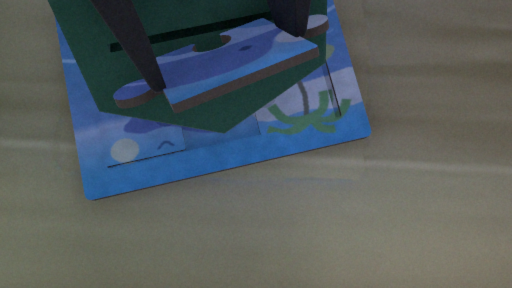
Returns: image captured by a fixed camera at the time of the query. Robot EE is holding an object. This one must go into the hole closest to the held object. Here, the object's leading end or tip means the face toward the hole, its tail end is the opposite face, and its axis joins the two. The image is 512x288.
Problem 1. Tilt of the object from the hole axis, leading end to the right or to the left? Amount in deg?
11 deg left

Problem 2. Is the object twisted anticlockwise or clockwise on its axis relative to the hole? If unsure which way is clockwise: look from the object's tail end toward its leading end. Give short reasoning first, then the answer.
Across its leading end, its midline runs from (148, 64) to (263, 21)
Matched to the hole, that would run from (147, 59) to (264, 26)
So it's rolled about 5° anticlockwise
Answer: anticlockwise

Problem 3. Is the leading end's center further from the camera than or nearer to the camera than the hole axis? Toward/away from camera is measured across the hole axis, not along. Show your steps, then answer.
Leading end at (207, 42), hole at (203, 29)
Gap along the axis ≈ 13.9 mm
Pushed straight in, it lands at (201, 20)
Its miss has a component of 8.6 px nearer to the camera
Scale that way ≈ 2.61 px/mm
Offset = 8.6 / 2.61 = 3.3 mm
Answer: nearer

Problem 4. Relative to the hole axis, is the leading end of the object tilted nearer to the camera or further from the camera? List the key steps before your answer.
Leading end at (207, 42)
30 mm back along its center line: (237, 68)
If it were straight, that would be at (223, 100)
The difference has a component of 23.9 px nearer to the camera
At about 2.95 px/mm, that's 23.9 / 2.95 = 8.1 mm
Its tail end leans asin(8.1 / 30) = 16° that way, so its leading end points further from the camera
Answer: further

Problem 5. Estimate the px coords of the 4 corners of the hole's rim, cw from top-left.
(106, 44), (294, 6), (295, 14), (110, 52)

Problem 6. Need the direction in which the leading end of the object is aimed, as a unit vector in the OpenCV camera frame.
[-0.35, -0.42, 0.84]

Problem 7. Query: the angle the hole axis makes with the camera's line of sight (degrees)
31

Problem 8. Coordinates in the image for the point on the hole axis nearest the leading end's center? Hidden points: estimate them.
(209, 51)
